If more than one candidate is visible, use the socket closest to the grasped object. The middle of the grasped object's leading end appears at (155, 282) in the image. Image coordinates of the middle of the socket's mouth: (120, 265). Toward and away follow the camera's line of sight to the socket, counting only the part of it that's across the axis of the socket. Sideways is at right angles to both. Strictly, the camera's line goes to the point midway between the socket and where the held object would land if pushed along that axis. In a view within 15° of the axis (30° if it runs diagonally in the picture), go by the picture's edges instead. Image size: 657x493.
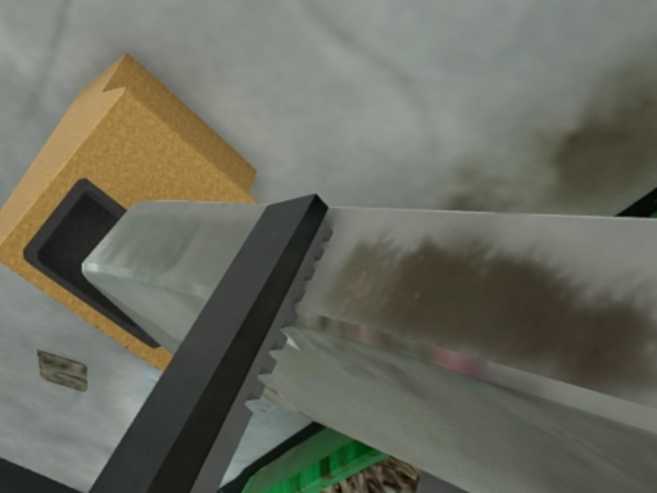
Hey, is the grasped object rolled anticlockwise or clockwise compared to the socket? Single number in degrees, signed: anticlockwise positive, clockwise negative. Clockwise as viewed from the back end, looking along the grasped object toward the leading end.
-6

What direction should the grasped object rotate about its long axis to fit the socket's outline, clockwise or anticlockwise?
anticlockwise

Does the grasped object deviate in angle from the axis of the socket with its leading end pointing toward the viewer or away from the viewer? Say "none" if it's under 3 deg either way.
none

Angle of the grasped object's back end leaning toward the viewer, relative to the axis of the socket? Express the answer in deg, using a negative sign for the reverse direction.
-2

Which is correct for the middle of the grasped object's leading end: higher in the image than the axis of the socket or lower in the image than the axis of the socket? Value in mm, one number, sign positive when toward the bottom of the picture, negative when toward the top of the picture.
0

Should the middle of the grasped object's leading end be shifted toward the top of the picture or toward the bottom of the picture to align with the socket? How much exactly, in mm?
0 mm

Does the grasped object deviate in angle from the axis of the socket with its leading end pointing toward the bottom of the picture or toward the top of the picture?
down

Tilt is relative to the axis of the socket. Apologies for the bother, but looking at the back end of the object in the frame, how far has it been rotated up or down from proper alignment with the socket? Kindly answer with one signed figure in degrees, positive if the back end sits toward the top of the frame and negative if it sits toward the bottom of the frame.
+4°

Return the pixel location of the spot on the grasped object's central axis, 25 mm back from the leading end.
(193, 293)

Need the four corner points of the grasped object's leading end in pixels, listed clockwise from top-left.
(137, 207), (222, 290), (173, 357), (80, 274)

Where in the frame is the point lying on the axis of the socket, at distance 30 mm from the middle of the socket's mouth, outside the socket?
(150, 280)

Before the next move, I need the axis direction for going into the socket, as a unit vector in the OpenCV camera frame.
[-0.50, 0.04, 0.86]

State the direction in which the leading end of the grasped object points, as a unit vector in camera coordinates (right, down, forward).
[-0.55, 0.08, 0.83]

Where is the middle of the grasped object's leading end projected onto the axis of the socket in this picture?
(156, 282)

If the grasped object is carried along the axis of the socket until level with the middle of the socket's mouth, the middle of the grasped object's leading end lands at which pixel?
(119, 266)

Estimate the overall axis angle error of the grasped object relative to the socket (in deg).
4
